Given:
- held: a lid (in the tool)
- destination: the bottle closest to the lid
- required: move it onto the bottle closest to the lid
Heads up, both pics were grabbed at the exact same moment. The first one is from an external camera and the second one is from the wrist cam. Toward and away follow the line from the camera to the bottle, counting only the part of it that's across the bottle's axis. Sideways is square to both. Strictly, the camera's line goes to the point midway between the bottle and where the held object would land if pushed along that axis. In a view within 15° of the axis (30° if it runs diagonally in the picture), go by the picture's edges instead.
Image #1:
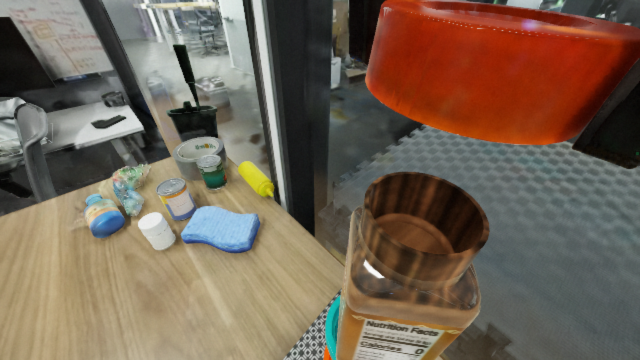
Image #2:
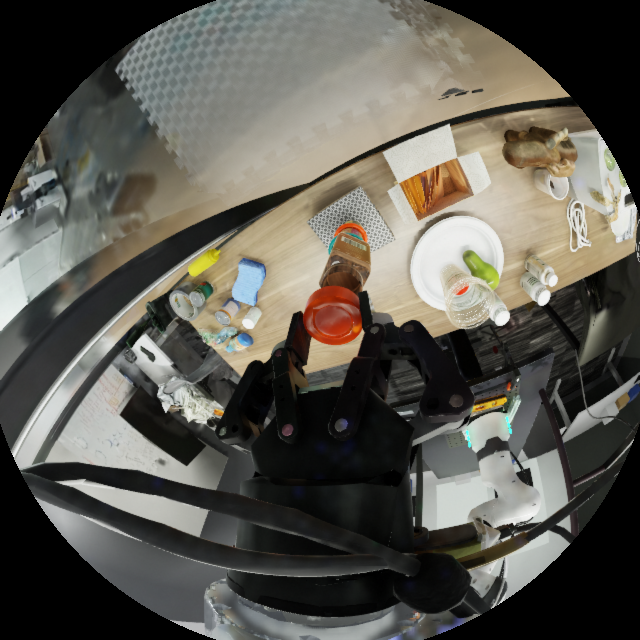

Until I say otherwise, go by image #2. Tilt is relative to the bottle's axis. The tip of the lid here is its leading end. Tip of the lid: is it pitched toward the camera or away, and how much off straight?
Away, 3°

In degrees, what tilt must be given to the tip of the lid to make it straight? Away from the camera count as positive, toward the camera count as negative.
-3°

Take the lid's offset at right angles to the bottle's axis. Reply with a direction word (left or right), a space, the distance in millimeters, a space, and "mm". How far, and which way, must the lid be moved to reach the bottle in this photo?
right 2.2 mm

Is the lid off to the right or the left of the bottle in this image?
The left

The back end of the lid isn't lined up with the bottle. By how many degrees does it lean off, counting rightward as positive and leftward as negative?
+3°

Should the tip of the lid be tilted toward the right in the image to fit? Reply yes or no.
yes
